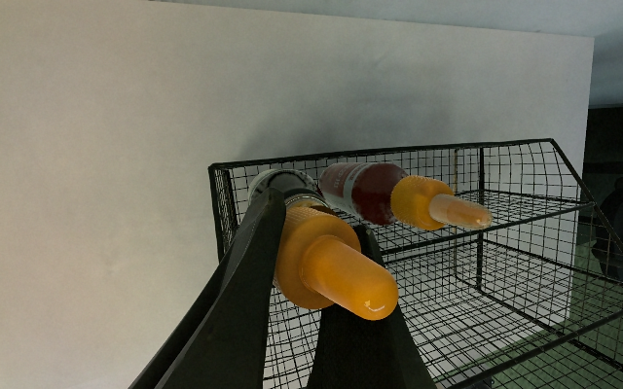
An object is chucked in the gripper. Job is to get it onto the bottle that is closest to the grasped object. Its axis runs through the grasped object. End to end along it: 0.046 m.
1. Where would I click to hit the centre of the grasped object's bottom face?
(299, 248)
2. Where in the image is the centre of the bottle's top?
(316, 233)
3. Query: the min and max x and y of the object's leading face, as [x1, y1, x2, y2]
[257, 206, 334, 289]
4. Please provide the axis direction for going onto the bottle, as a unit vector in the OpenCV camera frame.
[-0.28, -0.12, 0.95]
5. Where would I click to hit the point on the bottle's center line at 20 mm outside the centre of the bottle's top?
(333, 250)
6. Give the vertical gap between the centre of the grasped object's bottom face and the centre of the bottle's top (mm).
9.5
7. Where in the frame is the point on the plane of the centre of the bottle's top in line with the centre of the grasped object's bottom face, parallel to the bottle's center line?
(294, 240)
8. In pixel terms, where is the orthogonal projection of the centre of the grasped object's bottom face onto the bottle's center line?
(323, 240)
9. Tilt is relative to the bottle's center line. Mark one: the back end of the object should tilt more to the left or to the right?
left
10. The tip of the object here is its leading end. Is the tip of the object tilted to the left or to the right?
The tip is tilted to the left.
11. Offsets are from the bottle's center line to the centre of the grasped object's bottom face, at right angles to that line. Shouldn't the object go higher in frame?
Yes
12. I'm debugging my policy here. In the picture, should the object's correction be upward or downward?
Upward
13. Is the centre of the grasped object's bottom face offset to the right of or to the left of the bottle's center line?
Left
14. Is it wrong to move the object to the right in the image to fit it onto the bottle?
No
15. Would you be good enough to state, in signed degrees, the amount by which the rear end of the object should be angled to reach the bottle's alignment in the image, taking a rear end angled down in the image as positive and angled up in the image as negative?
+4°
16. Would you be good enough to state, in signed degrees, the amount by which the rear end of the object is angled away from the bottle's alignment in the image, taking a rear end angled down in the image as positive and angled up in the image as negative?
-4°
